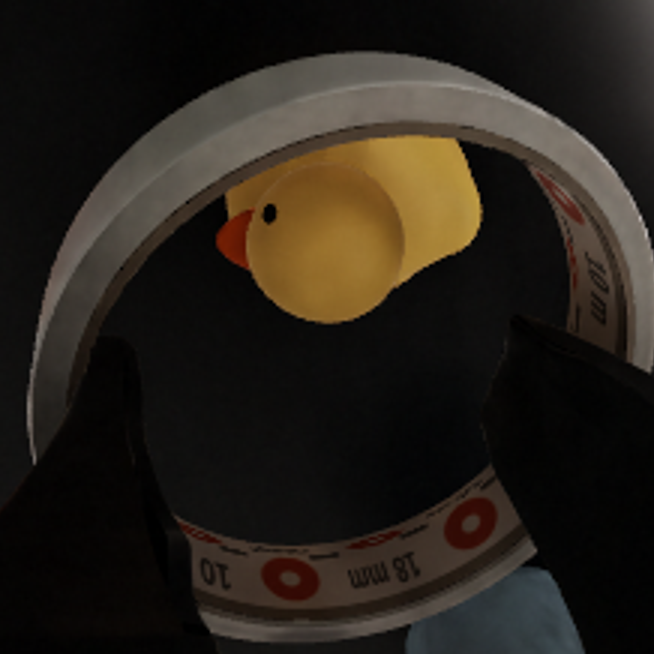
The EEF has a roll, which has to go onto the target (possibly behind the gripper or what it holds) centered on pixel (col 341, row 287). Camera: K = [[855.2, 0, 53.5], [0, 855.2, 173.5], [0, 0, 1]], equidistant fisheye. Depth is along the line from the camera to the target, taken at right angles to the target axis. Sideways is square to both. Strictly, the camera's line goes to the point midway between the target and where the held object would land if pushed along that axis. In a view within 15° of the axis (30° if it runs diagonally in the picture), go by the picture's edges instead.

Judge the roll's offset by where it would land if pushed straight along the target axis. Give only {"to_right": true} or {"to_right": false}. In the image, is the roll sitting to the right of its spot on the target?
{"to_right": false}
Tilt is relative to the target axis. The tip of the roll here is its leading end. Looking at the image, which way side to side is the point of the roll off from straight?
Left
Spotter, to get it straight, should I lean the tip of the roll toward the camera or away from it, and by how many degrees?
Toward the camera, 6°
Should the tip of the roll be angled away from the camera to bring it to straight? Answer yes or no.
no
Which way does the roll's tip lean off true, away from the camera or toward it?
Away
